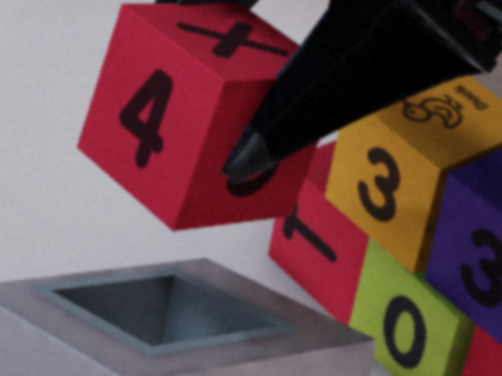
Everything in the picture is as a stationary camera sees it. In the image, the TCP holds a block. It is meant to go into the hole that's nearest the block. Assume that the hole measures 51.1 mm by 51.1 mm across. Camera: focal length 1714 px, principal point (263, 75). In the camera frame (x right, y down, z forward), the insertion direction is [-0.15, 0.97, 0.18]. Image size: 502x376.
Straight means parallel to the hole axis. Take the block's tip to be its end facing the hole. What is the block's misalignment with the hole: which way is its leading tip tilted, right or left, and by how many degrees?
Left, 9.6 degrees

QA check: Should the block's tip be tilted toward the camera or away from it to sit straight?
The tip should be tilted 10.8° toward the camera.

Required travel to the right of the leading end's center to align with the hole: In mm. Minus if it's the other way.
-1

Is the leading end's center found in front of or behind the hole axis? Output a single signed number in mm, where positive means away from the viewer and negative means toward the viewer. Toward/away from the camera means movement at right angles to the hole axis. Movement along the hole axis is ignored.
0
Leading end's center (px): (184, 182)
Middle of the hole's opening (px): (163, 308)
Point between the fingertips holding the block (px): (181, 137)
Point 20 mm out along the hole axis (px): (172, 247)
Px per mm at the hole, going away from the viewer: 1.0
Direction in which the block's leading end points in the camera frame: [-0.31, 0.88, 0.35]
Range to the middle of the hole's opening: 54.7 cm
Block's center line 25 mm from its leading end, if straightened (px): (195, 104)
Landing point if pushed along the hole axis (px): (165, 308)
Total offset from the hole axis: 1 mm
